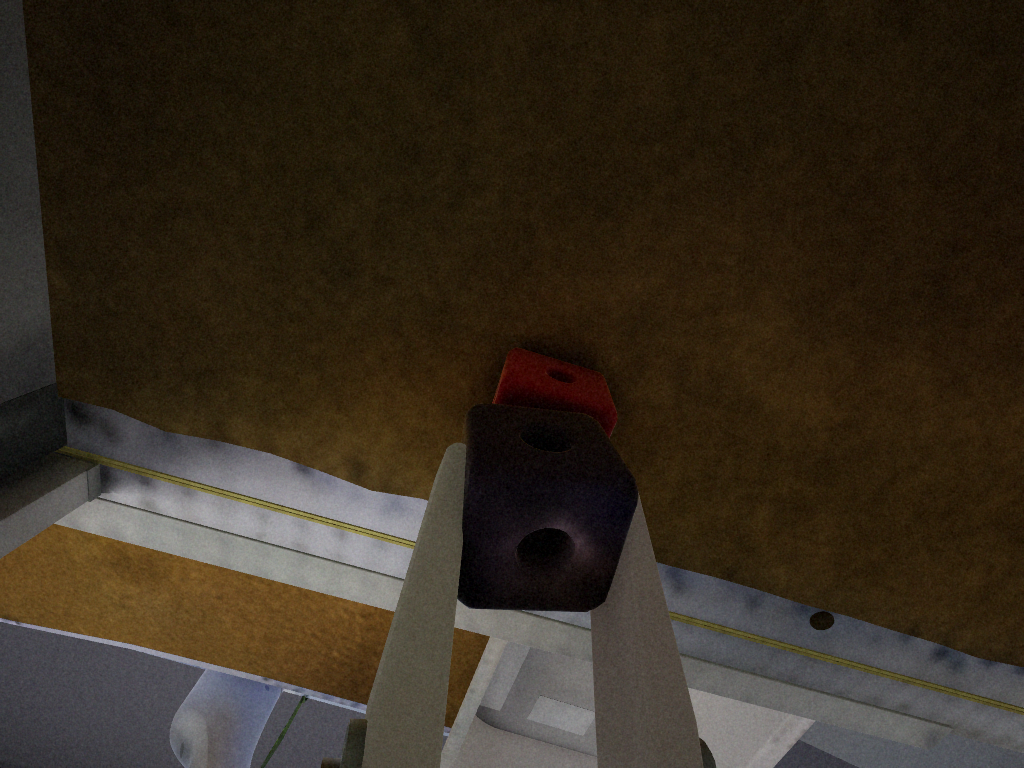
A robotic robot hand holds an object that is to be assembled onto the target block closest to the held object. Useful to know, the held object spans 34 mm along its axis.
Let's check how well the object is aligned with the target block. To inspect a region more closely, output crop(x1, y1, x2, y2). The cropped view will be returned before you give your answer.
crop(370, 280, 710, 620)
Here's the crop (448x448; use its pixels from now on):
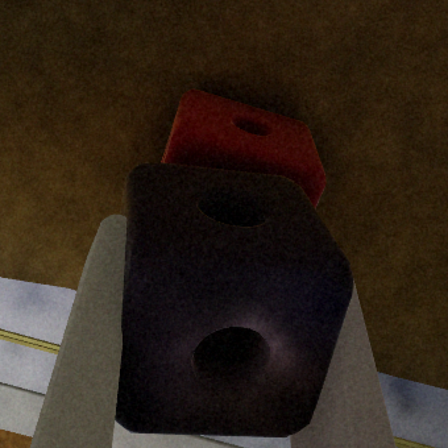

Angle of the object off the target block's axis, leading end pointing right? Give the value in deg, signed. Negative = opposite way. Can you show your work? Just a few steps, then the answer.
Leading end at [199, 239]
30 mm back along its center line: [226, 341]
If it were straight, that would be at [188, 340]
The difference has a component of 37.6 px right
At about 6.37 px/mm, that's 37.6 / 6.37 = 5.9 mm
Its rear end leans asin(5.9 / 30) = 11° that way, so its leading end points left
Answer: -11

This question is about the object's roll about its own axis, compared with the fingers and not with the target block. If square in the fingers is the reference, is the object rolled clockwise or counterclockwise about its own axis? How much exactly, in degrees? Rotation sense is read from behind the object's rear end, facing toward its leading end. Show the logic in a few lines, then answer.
Across its leading end, its midline runs from [117, 232] to [278, 246]
Square in the fingers, that would run from [118, 225] to [276, 252]
So it's rolled about 5° counterclockwise
Answer: Counterclockwise, 5 degrees

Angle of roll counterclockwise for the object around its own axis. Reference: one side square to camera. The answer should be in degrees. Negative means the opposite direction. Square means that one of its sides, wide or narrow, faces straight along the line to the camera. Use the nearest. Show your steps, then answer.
Across its leading end, its midline runs from [117, 232] to [278, 246]
Square to the camera, that would run from [119, 261] to [279, 218]
So it's rolled about 23° clockwise
Answer: -23

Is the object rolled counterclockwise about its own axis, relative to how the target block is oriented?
Yes

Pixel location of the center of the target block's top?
[227, 224]

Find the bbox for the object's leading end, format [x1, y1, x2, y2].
[106, 155, 297, 312]

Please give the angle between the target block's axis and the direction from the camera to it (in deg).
30 degrees

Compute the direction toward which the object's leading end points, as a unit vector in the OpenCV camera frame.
[-0.12, -0.38, 0.92]

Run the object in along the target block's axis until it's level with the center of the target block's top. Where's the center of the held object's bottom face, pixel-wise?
[201, 226]

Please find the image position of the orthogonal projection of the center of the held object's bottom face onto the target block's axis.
[226, 236]

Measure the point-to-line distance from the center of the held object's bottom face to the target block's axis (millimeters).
5.6 mm
